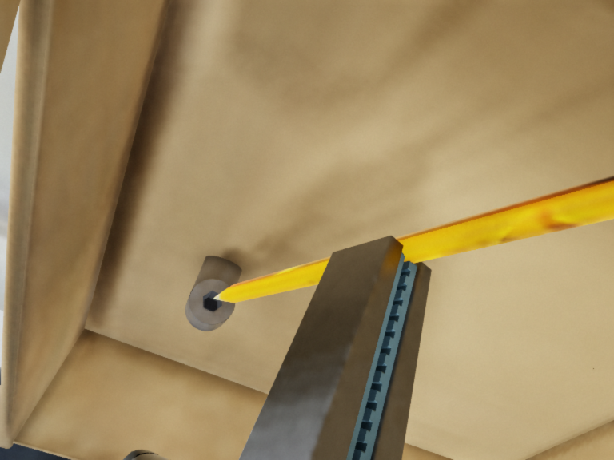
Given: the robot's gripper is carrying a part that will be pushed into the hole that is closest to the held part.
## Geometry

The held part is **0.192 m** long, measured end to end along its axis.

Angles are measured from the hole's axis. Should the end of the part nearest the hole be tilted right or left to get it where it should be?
right

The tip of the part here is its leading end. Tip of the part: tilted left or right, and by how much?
Left by 19°

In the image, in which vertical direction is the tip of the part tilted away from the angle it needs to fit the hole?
Up

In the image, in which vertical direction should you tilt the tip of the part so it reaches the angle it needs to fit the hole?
Down
